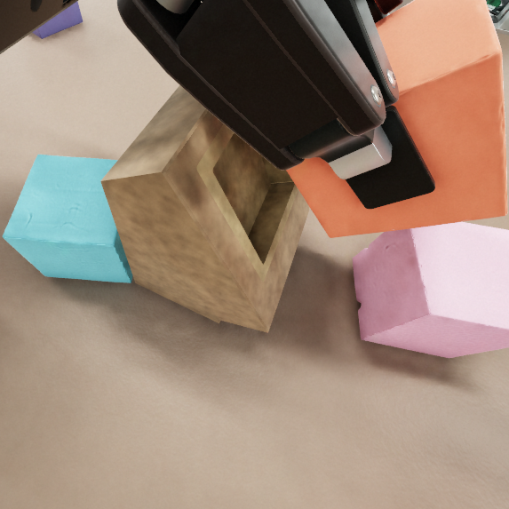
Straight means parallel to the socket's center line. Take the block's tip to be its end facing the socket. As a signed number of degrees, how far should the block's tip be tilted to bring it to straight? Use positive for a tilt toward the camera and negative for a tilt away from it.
+4.6°

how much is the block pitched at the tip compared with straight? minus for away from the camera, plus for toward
-4.6°

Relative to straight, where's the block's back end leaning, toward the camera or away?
It's leaning toward the camera.

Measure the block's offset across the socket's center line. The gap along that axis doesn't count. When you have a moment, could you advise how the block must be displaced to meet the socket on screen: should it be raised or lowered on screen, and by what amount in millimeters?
Lowered, 7.9 mm

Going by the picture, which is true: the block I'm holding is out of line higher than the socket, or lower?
higher

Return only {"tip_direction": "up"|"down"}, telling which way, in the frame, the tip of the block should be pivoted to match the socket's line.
{"tip_direction": "up"}

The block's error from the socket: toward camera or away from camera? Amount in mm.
Away from camera, 16.7 mm.

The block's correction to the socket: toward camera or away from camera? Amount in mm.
Toward camera, 16.7 mm.

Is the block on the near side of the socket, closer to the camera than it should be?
No
